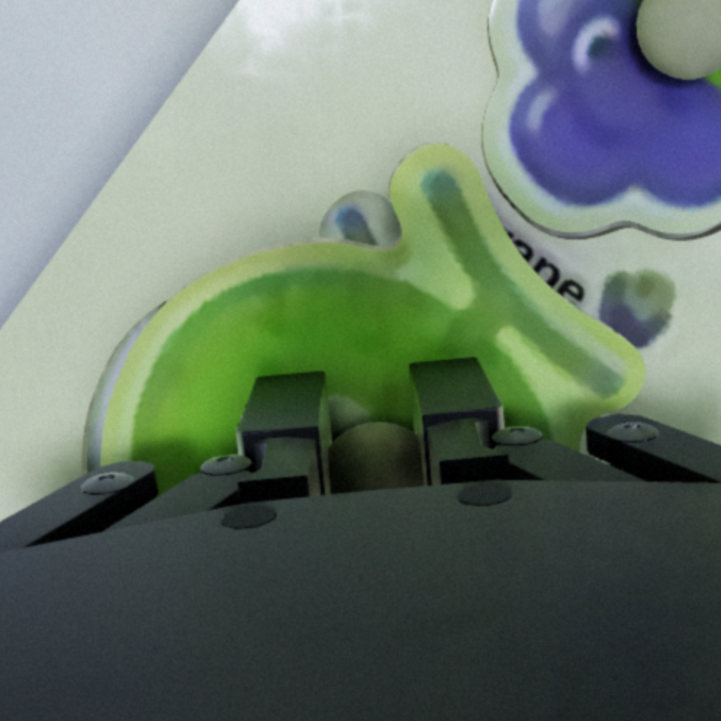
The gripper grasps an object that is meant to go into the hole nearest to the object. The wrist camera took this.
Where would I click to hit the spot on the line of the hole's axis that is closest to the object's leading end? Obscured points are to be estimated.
(311, 489)
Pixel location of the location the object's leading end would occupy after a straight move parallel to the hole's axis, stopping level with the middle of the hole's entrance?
(369, 376)
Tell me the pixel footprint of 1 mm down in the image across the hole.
7.3
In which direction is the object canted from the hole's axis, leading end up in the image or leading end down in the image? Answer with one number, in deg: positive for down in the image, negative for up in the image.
-2
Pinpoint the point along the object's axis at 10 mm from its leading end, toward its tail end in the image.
(377, 448)
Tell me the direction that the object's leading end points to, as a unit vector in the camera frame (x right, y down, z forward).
[-0.06, -0.20, 0.98]
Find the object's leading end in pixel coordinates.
(374, 422)
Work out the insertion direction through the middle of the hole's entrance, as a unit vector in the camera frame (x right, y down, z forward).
[-0.07, -0.18, 0.98]
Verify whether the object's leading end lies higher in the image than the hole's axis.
yes
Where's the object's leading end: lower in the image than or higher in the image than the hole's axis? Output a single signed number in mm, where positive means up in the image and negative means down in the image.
8
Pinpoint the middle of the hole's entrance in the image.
(315, 433)
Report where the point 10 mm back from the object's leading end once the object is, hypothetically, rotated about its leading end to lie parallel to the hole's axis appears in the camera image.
(377, 445)
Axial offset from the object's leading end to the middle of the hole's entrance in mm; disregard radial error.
Hard to tell when looking along the axis: roughly 20 to 37 mm. A look from the side would help.
